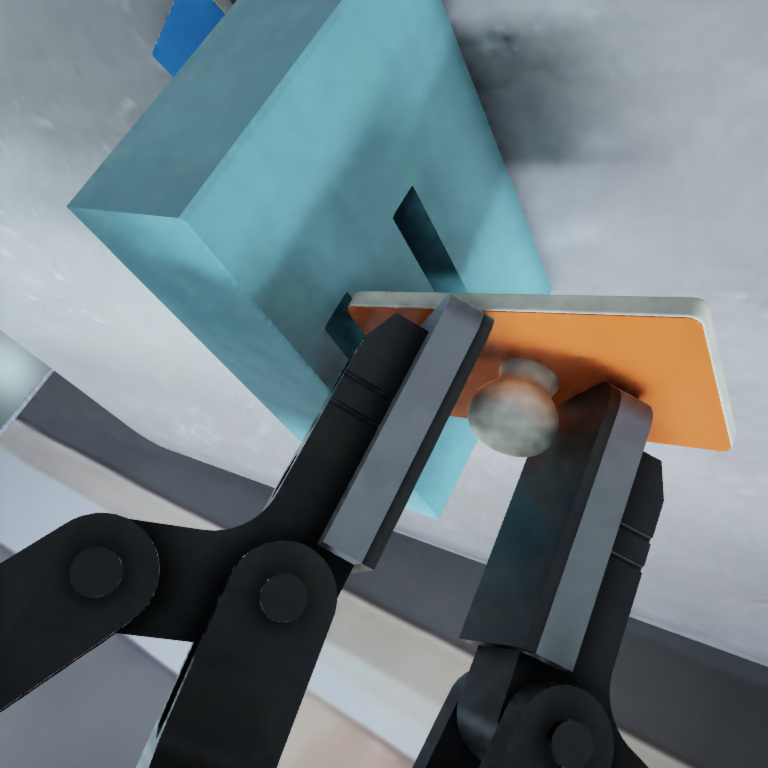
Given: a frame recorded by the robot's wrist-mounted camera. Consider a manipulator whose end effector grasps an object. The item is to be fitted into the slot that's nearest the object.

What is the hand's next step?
Swing the object's back end 6.2 deg toward the bottom of the picture, pivoting on its leading end. Move the object 2.7 mm toward the bottom of the picture and 2.4 mm to the far side. Then guide it straight in.

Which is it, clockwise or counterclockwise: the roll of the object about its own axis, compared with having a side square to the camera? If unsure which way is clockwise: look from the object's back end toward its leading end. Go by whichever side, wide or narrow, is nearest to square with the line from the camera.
Clockwise
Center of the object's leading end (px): (389, 356)
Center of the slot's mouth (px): (380, 370)
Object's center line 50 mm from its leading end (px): (695, 380)
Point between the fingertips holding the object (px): (507, 409)
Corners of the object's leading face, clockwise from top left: (351, 290), (427, 398), (421, 412), (343, 306)
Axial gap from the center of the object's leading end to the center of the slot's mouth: 2.9 mm
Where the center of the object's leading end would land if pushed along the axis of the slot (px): (375, 353)
